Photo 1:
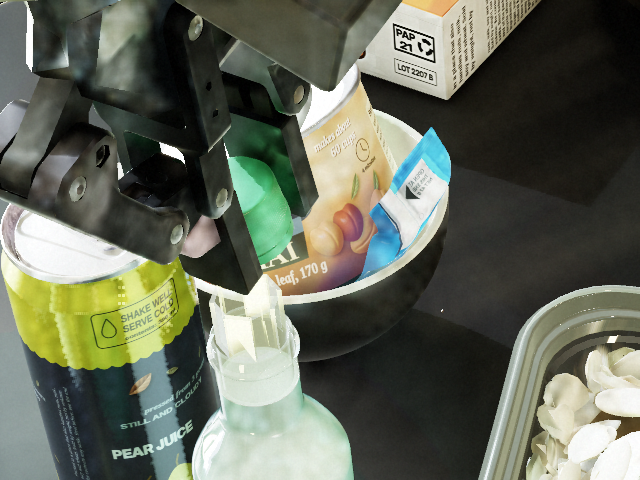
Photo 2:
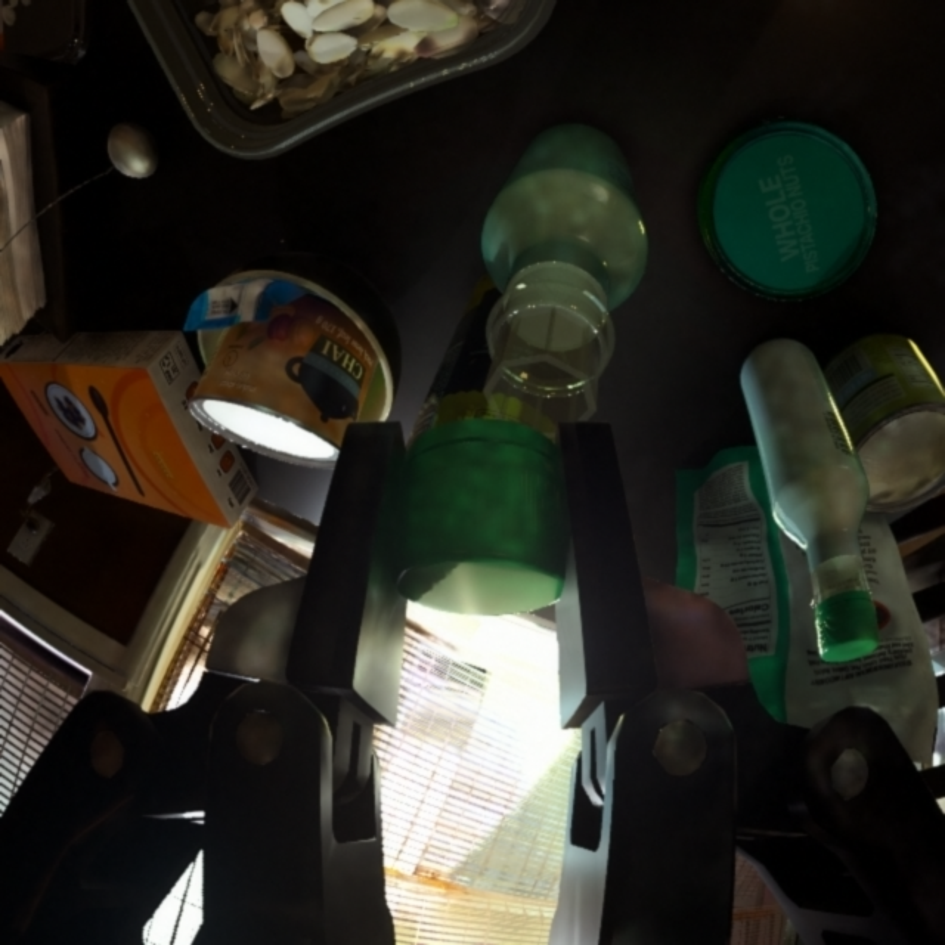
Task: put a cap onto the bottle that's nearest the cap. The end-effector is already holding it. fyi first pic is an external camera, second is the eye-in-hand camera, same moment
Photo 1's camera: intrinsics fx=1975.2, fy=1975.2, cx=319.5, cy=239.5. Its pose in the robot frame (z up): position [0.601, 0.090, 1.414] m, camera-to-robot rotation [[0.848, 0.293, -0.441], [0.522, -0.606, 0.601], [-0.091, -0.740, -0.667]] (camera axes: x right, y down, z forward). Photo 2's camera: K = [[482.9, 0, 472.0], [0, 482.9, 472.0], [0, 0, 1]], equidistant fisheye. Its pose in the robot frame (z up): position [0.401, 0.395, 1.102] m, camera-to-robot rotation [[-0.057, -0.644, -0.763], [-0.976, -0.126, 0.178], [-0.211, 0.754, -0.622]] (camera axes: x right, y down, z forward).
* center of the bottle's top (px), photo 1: (245, 296)
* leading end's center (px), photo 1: (251, 236)
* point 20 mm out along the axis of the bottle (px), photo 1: (236, 243)
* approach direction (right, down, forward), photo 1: [0.09, 0.74, 0.67]
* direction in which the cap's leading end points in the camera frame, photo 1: [0.27, 0.66, 0.71]
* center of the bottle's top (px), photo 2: (539, 400)
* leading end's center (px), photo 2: (483, 469)
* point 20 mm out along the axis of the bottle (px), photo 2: (523, 488)
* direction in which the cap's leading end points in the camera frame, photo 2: [0.04, -0.83, 0.56]
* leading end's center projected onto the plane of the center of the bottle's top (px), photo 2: (503, 395)
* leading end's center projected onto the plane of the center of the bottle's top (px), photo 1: (258, 281)

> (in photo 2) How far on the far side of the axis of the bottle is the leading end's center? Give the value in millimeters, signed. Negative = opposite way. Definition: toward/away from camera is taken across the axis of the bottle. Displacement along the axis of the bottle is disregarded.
+0.8

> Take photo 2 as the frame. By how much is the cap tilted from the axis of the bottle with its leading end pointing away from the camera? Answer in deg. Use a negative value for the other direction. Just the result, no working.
-4.9

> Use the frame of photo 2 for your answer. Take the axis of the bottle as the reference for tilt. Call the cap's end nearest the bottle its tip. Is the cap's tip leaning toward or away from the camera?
It's leaning toward the camera.

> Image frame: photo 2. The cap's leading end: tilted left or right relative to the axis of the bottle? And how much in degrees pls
10.5 degrees left

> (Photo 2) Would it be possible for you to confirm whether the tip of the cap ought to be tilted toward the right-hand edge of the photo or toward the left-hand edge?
It ought to be tilted toward the right-hand edge.

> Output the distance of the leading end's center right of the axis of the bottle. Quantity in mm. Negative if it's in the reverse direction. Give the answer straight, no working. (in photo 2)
-6.5

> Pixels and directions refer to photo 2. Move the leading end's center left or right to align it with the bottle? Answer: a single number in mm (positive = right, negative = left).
+6.5

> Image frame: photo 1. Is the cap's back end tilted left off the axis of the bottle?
yes

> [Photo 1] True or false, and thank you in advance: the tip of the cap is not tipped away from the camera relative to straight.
False

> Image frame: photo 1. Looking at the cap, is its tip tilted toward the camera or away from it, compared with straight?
away
